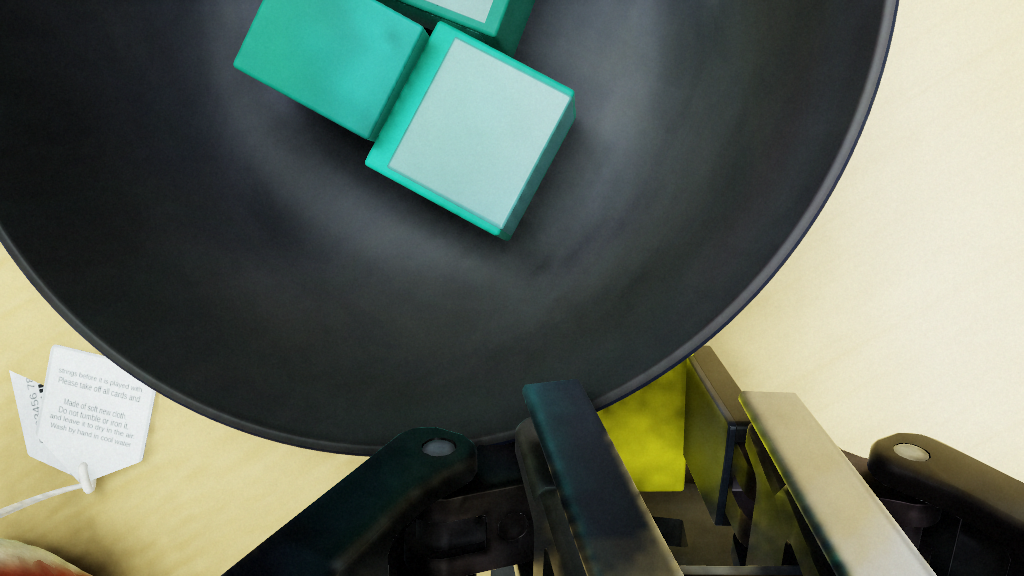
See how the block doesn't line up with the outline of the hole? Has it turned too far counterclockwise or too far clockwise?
counterclockwise
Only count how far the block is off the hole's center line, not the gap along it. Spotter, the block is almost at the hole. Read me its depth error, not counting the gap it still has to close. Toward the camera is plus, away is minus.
-6.0 mm
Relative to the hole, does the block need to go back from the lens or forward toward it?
Forward toward the lens, 6.0 mm.
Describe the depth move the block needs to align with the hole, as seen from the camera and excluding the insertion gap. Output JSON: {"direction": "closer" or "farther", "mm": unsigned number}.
{"direction": "closer", "mm": 6.0}
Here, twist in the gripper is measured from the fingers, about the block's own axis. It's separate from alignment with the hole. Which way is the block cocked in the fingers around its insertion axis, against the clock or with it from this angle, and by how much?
Against the clock, 7°
